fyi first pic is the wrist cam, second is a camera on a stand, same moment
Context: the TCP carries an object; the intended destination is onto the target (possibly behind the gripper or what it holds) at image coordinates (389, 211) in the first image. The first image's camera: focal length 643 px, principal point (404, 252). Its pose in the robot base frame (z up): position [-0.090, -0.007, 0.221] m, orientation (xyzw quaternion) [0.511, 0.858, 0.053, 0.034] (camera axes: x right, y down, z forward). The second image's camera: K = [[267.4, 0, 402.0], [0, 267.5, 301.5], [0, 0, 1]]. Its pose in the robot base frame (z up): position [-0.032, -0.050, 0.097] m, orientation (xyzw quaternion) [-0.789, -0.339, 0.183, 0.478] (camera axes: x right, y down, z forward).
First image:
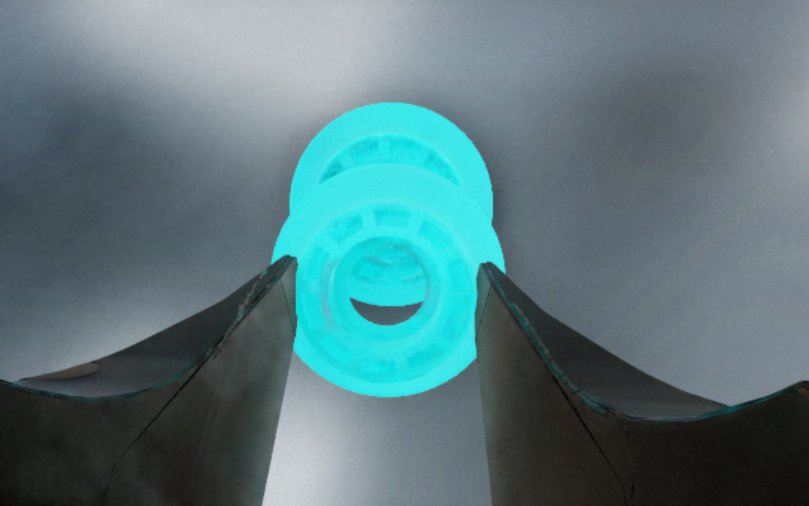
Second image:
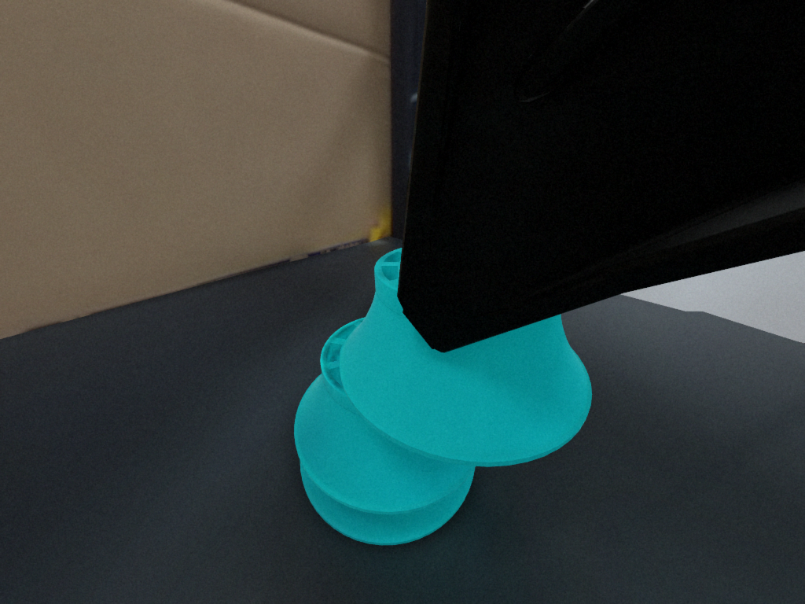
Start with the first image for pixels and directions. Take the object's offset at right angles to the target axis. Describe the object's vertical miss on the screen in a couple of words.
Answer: Too far down
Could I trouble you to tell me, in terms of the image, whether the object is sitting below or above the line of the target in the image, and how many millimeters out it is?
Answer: Below, 18 mm
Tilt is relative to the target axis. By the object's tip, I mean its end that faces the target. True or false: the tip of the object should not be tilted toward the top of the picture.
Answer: False
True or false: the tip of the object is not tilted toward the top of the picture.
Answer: True
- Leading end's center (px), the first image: (387, 281)
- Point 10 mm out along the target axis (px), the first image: (388, 213)
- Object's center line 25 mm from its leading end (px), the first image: (385, 293)
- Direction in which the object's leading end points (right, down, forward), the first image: [0.00, -0.08, 1.00]
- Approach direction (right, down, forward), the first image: [0.00, -0.13, 0.99]
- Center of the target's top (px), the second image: (392, 349)
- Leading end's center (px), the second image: (455, 352)
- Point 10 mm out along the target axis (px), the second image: (393, 321)
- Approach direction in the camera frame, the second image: [-0.04, 0.88, 0.48]
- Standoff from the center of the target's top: 4 mm
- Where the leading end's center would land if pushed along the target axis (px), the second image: (454, 364)
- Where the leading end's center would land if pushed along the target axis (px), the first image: (388, 278)
